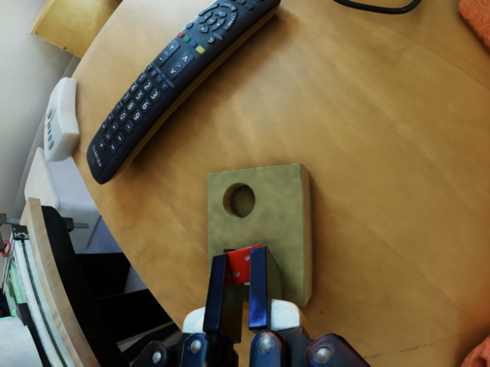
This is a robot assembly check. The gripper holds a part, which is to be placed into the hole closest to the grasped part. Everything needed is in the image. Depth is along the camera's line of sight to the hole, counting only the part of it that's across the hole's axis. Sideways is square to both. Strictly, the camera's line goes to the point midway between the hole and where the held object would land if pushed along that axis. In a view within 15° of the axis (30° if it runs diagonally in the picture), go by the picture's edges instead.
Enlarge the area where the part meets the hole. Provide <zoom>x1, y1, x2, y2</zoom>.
<zoom>200, 190, 330, 320</zoom>
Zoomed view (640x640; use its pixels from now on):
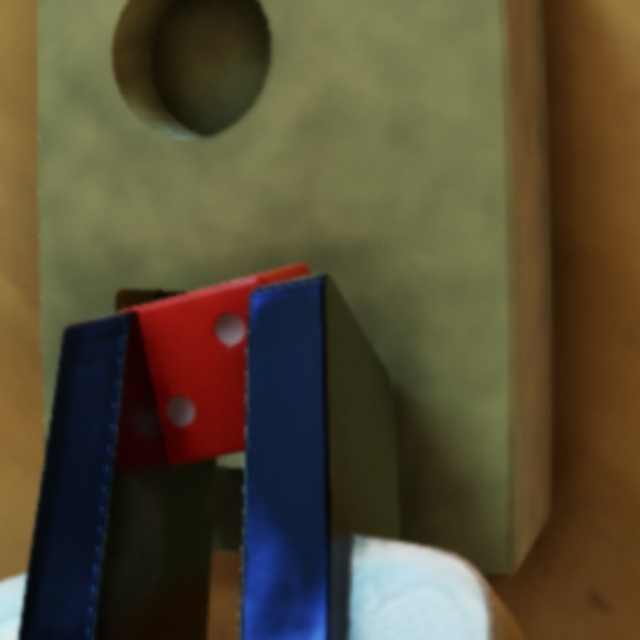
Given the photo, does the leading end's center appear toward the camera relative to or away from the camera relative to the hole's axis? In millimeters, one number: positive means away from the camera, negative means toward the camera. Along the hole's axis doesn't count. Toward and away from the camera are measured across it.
-9.2
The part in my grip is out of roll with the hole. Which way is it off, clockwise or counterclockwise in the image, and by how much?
Counterclockwise, by 15.2°.
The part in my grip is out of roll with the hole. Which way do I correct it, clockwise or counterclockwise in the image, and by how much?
Clockwise, by 15.2°.
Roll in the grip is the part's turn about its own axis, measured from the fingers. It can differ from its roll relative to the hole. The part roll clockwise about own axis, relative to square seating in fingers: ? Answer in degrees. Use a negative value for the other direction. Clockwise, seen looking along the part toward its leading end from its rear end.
-3.5
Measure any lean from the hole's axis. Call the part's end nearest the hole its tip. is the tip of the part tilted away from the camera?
yes
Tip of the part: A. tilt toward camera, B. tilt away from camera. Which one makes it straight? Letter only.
A
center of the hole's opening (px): [194, 378]
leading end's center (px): [258, 351]
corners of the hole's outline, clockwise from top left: [114, 288], [276, 294], [278, 471], [118, 455]
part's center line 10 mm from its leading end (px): [226, 366]
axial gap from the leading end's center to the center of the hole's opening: 2.1 mm
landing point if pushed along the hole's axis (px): [266, 348]
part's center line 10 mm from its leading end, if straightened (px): [218, 367]
